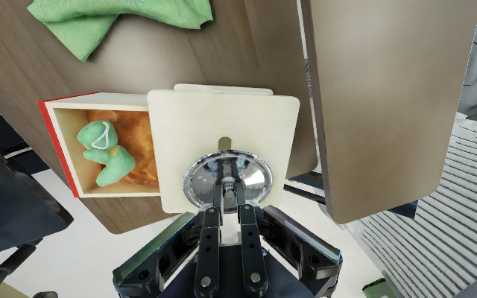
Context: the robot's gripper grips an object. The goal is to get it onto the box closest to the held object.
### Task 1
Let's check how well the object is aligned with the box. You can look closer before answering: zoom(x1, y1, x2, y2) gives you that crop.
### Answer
zoom(60, 8, 350, 298)
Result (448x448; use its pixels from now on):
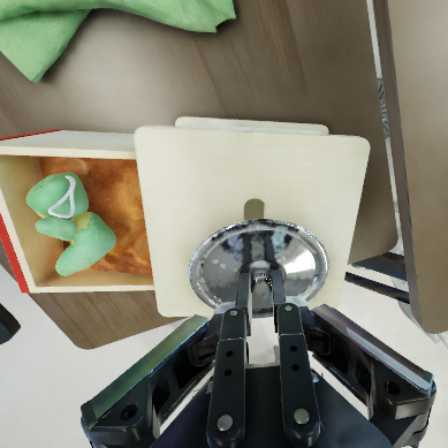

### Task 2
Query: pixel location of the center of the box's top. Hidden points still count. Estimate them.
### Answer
(255, 237)

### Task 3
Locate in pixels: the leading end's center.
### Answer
(260, 274)

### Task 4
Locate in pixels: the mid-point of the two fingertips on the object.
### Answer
(261, 283)

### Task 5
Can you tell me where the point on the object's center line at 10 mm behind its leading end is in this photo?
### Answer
(261, 284)

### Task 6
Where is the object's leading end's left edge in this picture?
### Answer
(190, 281)

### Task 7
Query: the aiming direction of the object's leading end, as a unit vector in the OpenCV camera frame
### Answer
[-0.10, -0.58, 0.81]

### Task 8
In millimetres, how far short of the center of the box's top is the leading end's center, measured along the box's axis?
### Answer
14.5 mm

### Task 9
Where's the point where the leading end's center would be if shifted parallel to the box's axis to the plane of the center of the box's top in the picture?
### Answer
(259, 262)

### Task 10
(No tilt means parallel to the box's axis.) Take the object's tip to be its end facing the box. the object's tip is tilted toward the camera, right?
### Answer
yes

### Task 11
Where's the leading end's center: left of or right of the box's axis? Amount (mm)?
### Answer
1.2 mm right

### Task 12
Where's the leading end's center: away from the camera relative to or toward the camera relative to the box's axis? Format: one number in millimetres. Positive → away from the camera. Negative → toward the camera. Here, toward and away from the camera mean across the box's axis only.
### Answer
+22.5

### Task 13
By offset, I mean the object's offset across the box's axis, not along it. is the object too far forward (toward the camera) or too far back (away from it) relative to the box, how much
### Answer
too far back, 22.5 mm

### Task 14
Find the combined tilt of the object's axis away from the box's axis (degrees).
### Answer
11.7
